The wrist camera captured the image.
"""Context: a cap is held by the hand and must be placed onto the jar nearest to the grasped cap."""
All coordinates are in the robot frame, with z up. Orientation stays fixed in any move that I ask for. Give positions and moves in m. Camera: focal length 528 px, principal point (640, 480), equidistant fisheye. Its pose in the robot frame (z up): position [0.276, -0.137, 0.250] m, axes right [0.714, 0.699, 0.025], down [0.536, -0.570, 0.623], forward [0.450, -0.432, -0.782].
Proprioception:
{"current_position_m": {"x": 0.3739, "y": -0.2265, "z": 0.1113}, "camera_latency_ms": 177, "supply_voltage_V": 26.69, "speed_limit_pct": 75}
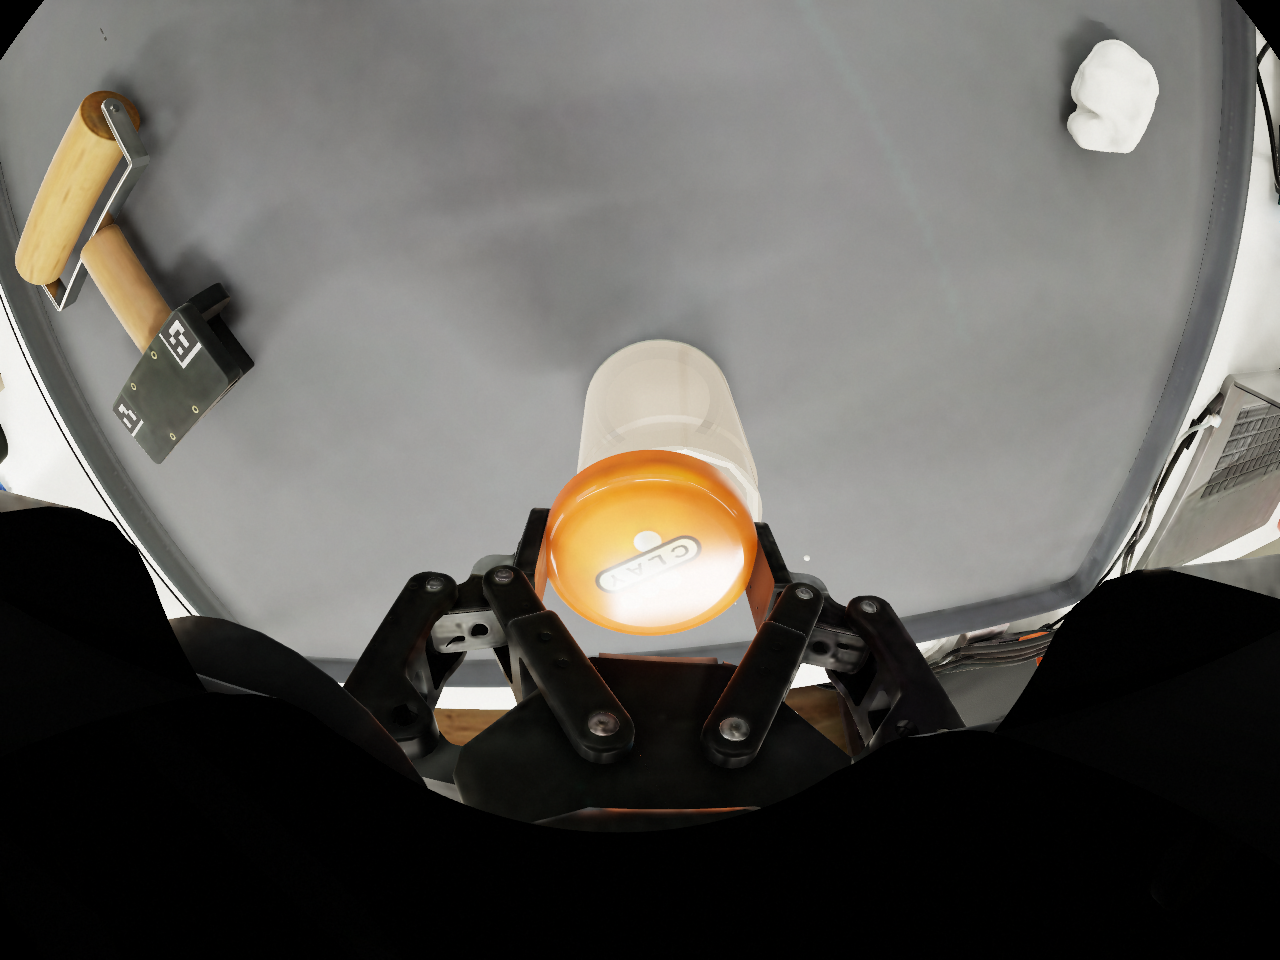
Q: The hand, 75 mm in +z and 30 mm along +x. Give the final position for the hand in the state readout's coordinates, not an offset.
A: {"x": 0.4039, "y": -0.2265, "z": 0.1863}

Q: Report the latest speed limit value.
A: 75%

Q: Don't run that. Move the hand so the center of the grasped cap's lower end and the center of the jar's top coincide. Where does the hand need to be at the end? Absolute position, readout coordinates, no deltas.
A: {"x": 0.3790, "y": -0.2204, "z": 0.1039}
